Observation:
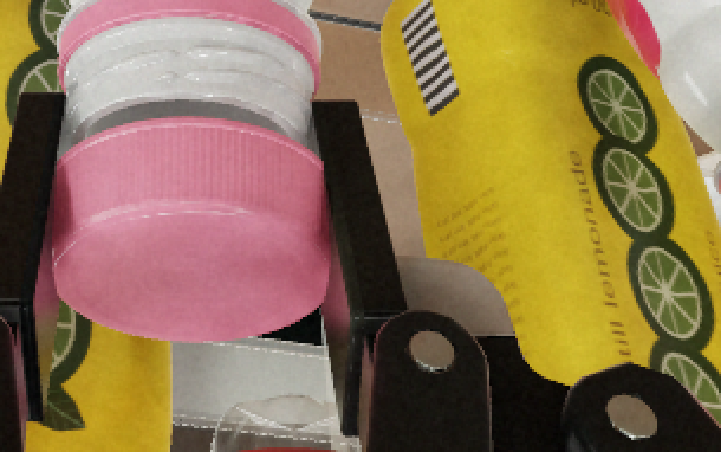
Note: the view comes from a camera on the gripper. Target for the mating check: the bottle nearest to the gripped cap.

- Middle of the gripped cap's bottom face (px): [190, 198]
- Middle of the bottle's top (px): [187, 150]
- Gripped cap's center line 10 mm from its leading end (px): [190, 268]
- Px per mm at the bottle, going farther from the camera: 3.0
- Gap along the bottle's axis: 7.0 mm
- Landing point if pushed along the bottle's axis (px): [190, 150]
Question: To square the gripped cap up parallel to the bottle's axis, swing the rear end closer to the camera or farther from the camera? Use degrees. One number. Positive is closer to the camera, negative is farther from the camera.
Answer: -6
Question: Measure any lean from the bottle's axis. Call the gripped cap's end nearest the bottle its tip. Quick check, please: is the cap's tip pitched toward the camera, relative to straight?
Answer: No
